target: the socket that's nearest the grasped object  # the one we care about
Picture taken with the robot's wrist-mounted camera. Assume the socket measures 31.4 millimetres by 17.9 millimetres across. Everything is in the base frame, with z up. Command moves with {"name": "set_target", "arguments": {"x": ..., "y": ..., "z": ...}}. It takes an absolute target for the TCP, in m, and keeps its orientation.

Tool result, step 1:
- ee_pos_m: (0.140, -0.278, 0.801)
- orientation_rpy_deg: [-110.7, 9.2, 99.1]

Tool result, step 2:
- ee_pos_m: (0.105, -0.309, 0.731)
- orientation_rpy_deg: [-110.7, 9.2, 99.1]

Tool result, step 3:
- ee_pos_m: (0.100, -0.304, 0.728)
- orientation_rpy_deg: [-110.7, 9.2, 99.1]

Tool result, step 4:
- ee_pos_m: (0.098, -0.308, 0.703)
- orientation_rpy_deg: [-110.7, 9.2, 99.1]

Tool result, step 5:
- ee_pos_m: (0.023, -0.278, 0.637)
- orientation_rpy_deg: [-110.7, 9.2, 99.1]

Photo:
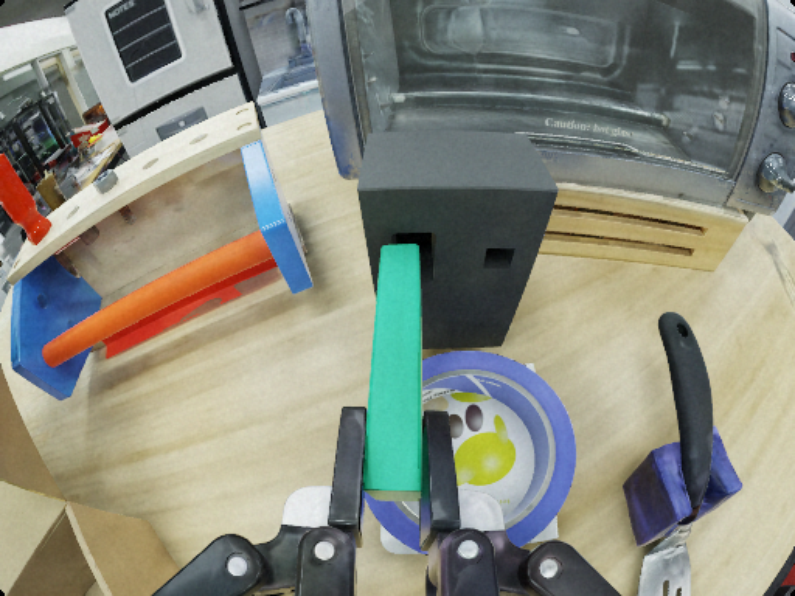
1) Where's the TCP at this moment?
(0.023, -0.278, 0.637)
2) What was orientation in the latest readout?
[-110.7, 9.2, 99.1]
